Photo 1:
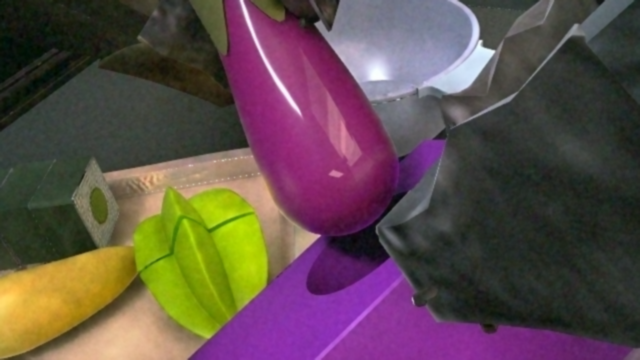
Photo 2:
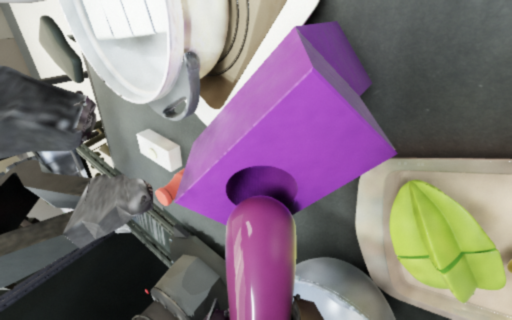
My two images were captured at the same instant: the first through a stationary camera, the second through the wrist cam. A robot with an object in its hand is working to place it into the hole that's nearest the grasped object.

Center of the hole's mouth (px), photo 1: (364, 240)
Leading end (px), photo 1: (362, 228)
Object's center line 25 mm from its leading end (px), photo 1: (313, 133)
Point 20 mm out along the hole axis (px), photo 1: (310, 175)
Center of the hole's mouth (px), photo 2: (261, 191)
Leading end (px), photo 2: (261, 197)
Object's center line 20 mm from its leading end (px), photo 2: (260, 240)
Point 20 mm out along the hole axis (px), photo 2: (262, 228)
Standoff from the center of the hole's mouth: 2 mm
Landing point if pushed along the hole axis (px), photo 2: (260, 193)
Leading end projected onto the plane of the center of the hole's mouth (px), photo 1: (367, 235)

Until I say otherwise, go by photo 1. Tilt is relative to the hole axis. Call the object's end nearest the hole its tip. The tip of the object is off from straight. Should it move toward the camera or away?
away

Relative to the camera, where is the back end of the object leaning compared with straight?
Away from the camera

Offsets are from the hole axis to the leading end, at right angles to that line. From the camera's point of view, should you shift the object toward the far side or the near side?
The near side

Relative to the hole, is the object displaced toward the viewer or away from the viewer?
Away from the viewer

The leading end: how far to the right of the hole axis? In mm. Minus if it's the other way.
1

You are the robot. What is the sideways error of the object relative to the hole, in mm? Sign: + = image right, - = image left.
+1 mm
